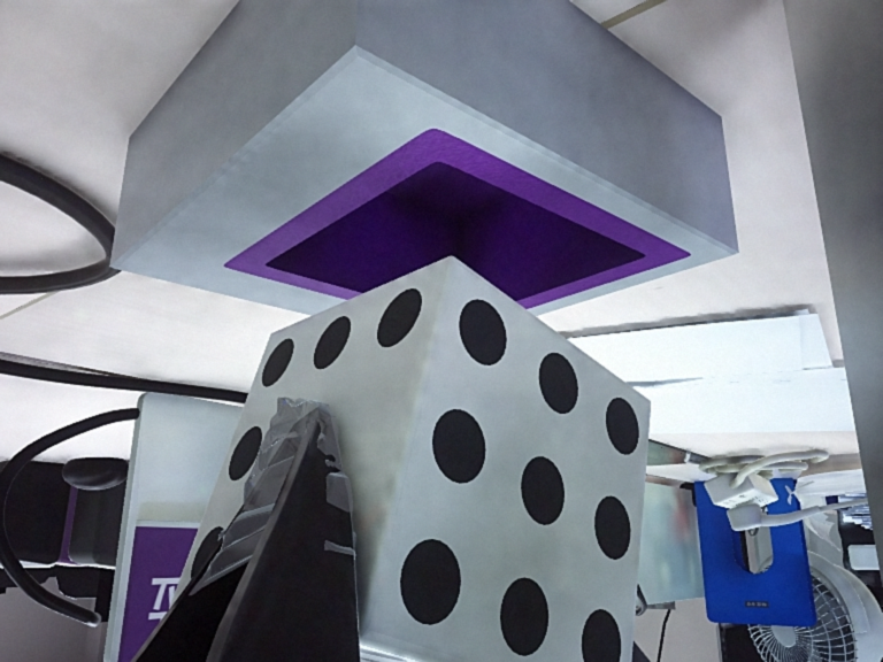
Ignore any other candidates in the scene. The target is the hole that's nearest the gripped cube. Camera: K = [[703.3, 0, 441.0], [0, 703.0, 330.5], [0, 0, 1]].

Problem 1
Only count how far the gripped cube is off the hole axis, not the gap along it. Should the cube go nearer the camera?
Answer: No
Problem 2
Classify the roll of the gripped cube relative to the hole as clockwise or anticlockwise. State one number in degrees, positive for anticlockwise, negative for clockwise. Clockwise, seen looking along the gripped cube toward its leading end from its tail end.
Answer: -1
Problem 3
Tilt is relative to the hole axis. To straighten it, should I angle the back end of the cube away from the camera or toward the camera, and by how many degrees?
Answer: Away from the camera, 11 degrees
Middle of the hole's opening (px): (452, 260)
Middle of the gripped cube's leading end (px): (455, 364)
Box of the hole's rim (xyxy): [262, 159, 648, 320]
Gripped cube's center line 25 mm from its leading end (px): (428, 481)
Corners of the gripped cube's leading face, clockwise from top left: (269, 331), (452, 250), (654, 399), (456, 433)
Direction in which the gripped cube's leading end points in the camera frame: [0.21, -0.86, 0.46]
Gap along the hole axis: 25 mm
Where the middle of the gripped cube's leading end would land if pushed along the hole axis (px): (454, 251)
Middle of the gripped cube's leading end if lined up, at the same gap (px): (452, 370)
